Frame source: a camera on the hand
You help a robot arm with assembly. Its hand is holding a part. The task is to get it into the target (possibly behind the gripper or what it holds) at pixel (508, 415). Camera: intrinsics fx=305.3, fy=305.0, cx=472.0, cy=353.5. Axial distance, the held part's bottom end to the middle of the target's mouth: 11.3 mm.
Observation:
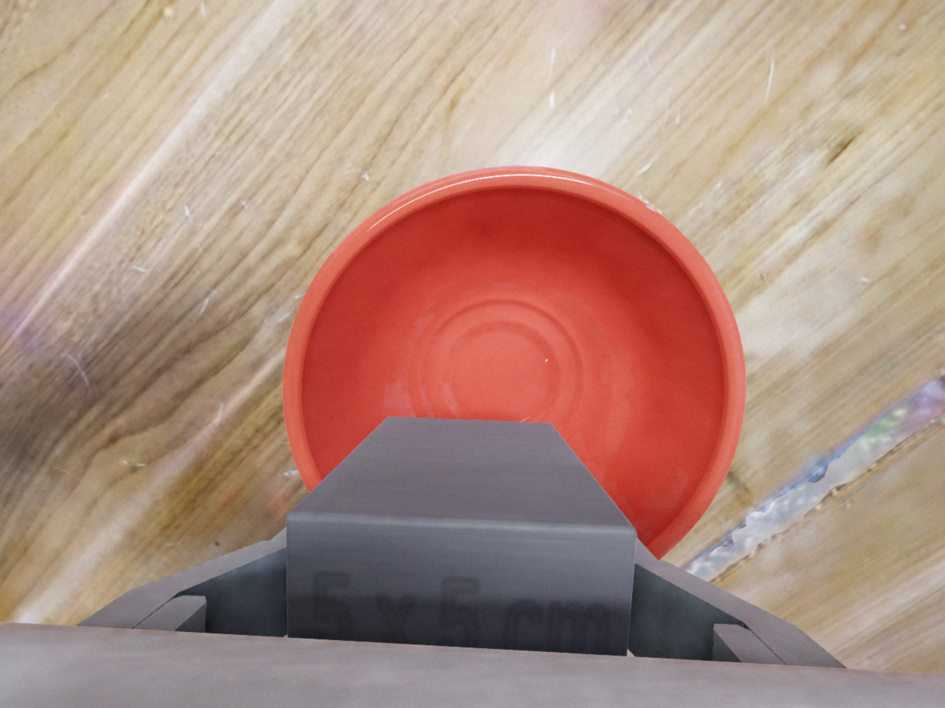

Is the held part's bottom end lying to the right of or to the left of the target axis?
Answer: left
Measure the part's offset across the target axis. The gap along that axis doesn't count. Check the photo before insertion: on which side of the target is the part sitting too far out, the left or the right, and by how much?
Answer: The left, 15.8 mm
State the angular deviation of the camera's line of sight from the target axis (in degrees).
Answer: 21
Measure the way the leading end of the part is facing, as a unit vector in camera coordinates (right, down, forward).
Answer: [0.01, -0.08, 1.00]
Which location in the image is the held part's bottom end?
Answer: (466, 497)
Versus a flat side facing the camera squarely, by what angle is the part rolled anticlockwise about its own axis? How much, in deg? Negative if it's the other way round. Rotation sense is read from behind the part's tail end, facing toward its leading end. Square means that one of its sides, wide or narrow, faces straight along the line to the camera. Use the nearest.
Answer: 1
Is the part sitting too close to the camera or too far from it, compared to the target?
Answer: Too far
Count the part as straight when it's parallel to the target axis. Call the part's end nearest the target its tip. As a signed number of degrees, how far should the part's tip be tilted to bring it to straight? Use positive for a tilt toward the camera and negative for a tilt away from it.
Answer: +5°
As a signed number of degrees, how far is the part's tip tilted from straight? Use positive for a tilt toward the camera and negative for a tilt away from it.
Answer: -5°
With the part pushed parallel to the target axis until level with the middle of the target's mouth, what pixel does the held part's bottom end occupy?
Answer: (467, 478)
